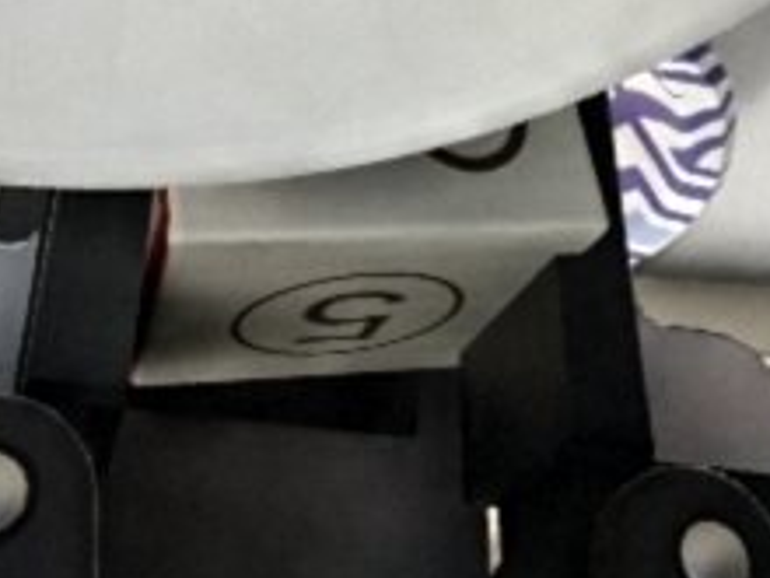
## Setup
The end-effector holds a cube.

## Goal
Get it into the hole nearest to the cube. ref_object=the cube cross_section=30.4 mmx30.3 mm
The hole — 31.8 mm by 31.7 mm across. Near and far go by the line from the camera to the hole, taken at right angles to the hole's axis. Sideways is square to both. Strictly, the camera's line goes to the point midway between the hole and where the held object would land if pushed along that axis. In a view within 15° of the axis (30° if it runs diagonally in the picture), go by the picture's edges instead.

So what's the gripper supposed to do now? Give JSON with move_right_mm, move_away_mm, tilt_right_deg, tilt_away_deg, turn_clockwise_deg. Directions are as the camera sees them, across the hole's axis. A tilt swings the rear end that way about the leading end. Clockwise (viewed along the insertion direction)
{"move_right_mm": 0.3, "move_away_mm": -0.1, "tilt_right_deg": 0, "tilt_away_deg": 0, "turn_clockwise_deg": 10}
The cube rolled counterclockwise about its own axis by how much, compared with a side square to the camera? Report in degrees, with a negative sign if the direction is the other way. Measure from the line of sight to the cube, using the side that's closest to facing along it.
+29
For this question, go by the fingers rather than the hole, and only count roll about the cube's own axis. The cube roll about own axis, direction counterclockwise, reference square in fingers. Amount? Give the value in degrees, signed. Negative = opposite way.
+10
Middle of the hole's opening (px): [267, 265]
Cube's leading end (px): [285, 218]
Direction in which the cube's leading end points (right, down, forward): [-0.21, 0.51, 0.83]
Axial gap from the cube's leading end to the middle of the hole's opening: 10.9 mm
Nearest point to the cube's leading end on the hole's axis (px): [287, 221]
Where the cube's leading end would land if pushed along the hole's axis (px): [264, 262]
